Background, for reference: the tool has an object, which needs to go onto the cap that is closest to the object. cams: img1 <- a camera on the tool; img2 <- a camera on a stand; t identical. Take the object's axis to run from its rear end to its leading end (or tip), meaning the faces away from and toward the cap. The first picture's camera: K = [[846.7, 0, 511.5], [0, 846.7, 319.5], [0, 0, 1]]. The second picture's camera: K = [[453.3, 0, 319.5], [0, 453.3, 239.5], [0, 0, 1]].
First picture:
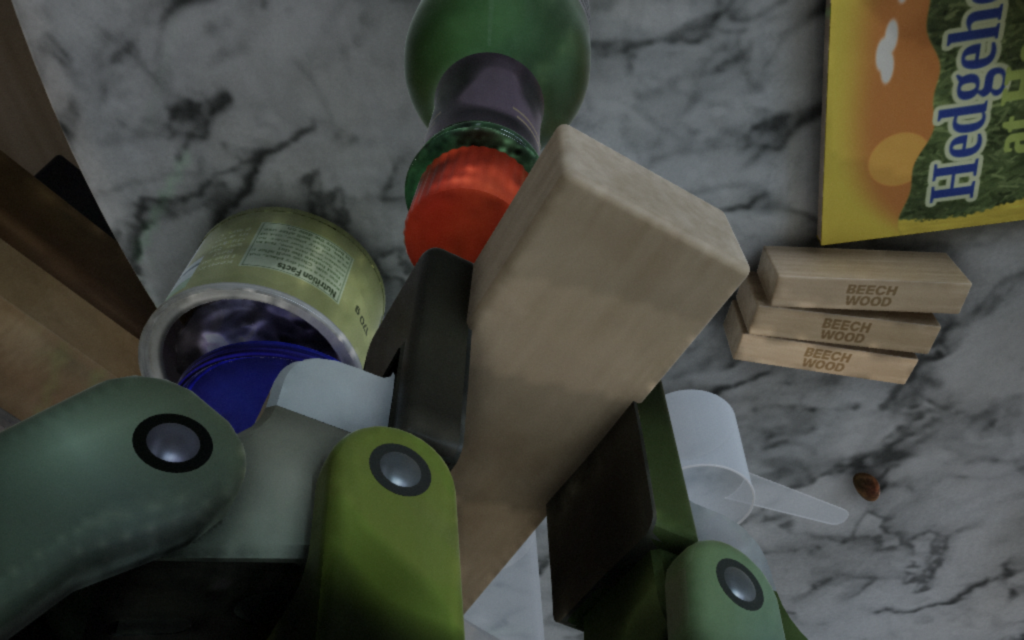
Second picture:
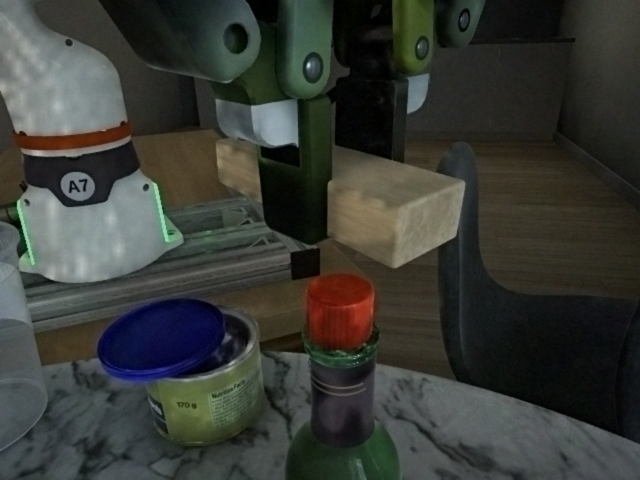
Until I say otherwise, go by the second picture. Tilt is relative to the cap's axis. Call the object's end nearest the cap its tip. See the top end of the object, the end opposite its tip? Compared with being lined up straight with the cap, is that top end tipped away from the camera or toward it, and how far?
Toward the camera, 3 degrees.

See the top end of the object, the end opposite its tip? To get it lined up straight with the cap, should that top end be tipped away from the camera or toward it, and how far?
Away from the camera, 3 degrees.

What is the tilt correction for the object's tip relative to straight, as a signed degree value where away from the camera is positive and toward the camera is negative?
-3°

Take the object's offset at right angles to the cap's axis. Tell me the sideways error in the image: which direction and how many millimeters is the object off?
Left, 5.0 mm

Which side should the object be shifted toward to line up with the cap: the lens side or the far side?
the far side

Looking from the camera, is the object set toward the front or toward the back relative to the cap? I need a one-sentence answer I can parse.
It is set toward the front.

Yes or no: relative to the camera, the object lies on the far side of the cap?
No
